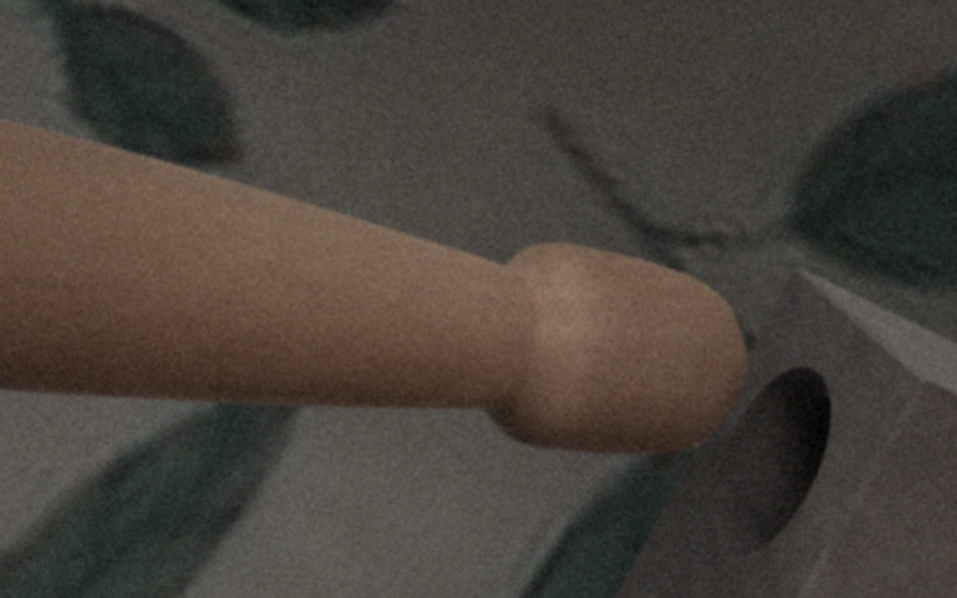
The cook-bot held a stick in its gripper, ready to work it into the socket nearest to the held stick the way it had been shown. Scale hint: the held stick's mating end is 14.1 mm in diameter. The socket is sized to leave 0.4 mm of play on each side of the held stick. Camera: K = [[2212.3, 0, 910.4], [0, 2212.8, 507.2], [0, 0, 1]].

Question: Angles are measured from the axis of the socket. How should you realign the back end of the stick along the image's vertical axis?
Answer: Tilt it up

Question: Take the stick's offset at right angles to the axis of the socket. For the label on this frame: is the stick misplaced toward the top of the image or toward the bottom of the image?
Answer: Top

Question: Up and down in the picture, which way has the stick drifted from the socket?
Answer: Up

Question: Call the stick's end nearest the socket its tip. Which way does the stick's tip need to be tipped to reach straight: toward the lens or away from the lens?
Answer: Toward the lens, by 12°.

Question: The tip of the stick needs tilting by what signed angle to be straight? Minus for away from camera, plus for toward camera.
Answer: +12°
